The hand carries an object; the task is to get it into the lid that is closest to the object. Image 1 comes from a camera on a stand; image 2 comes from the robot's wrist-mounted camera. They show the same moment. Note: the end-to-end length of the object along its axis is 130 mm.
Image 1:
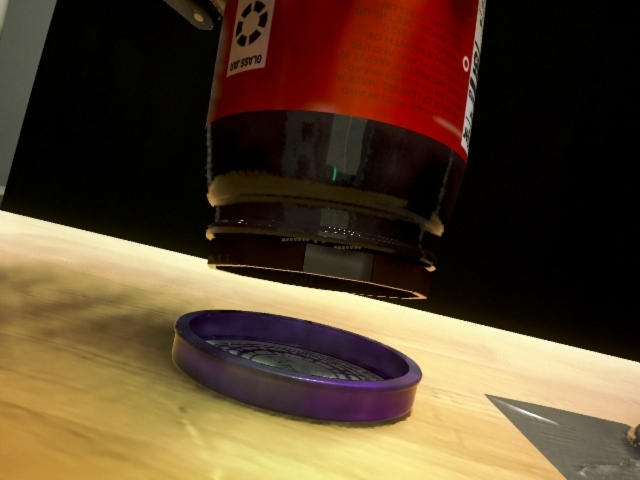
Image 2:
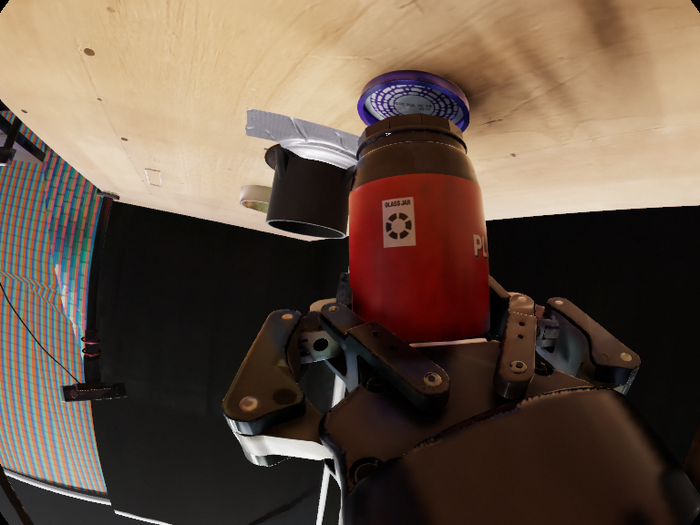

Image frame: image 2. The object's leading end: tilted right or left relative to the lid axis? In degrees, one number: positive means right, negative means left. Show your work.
Leading end at (410, 140)
50 mm back along its center line: (416, 224)
If it were straight, that would be at (401, 223)
The difference has a component of 15.9 px right
At about 1.9 px/mm, that's 15.9 / 1.9 = 8.4 mm
Its back end leans asin(8.4 / 50) = 10° that way, so its leading end points left
Answer: -10
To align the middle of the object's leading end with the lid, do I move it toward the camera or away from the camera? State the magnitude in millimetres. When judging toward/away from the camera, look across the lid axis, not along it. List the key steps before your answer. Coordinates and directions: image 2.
Image 2: leading end at (410, 140), lid at (413, 116)
Image 1: leading end at (316, 284), lid at (300, 343)
Let g be the gap along the axis, d the offset away from image 2's camera, and s the offset to the right in image 2
s ≈ -0.4 mm
In image 2 it looks 14.0 mm out along the axis: 0.83 g + 0.55 d = 14.0
In image 1 it looks 0.8 mm across the axis (right is positive): 0.86 d - 0.5 s = 0.8
Solving: g = 16.4 mm, d = 0.7 mm
Answer: 0.7 mm toward
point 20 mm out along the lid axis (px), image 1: (316, 270)
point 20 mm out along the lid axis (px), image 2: (410, 145)
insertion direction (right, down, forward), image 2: [0.15, -0.99, 0.07]
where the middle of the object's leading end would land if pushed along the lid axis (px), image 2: (412, 117)
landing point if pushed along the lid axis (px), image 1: (303, 343)
